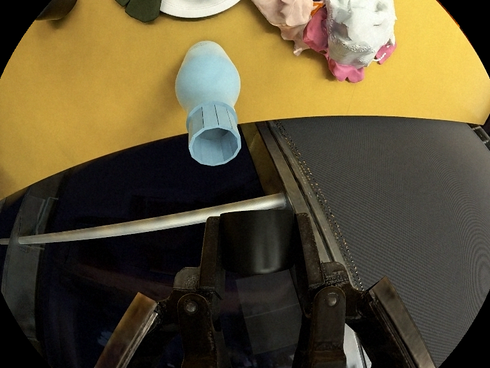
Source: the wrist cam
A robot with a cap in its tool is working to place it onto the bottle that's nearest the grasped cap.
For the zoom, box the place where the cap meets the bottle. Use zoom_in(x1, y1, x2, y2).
zoom_in(130, 60, 380, 310)
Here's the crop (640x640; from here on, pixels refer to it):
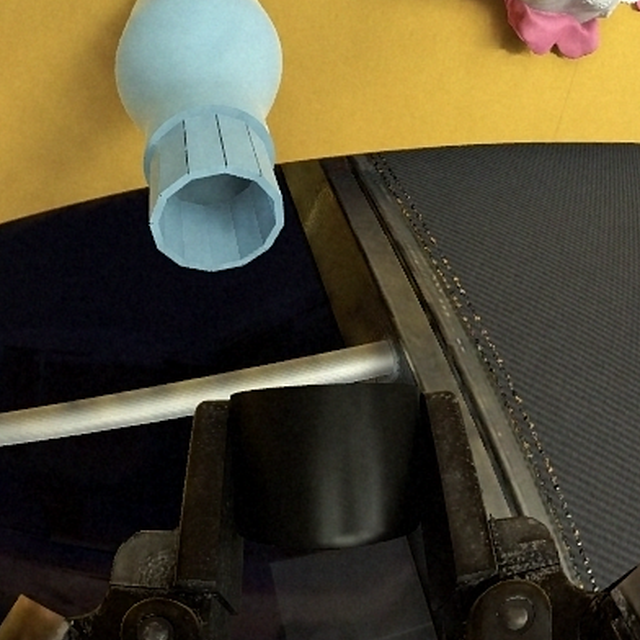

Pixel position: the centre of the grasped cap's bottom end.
(324, 393)

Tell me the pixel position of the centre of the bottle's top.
(218, 223)

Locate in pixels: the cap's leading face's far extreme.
(327, 399)

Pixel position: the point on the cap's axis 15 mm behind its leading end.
(327, 468)

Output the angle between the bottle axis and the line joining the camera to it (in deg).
40 degrees

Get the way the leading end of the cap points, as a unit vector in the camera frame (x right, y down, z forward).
[-0.04, -0.97, 0.24]

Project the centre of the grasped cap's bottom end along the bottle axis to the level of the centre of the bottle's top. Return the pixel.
(281, 248)

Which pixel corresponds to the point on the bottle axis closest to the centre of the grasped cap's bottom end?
(245, 378)

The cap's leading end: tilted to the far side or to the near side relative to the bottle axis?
Near side

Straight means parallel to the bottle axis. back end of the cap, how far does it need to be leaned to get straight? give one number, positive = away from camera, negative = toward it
-23°

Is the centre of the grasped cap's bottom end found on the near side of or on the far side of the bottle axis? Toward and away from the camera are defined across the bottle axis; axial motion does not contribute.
Far side

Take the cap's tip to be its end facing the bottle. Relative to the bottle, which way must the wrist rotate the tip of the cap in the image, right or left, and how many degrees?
Left, 12 degrees

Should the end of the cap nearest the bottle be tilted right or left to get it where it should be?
left

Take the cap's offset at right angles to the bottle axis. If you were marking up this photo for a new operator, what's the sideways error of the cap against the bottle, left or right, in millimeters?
Right, 13.6 mm

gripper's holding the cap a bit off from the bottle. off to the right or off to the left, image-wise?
to the right
